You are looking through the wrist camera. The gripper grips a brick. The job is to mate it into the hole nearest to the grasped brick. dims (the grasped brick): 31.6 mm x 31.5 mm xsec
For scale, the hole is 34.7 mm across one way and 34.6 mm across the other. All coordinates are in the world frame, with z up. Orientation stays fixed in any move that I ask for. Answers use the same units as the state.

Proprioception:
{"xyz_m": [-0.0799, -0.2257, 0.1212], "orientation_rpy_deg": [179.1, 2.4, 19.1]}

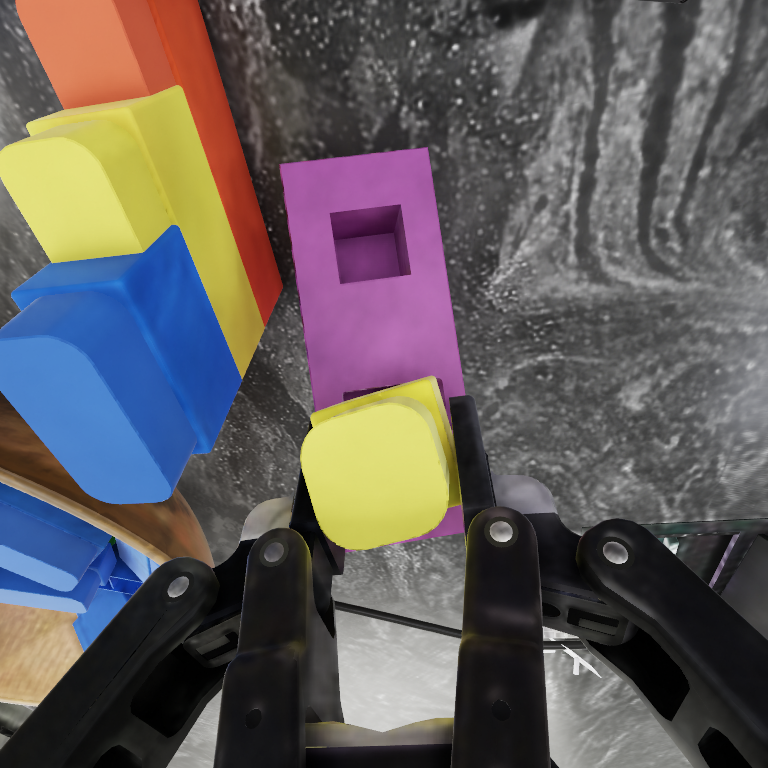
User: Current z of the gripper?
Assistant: 0.1212
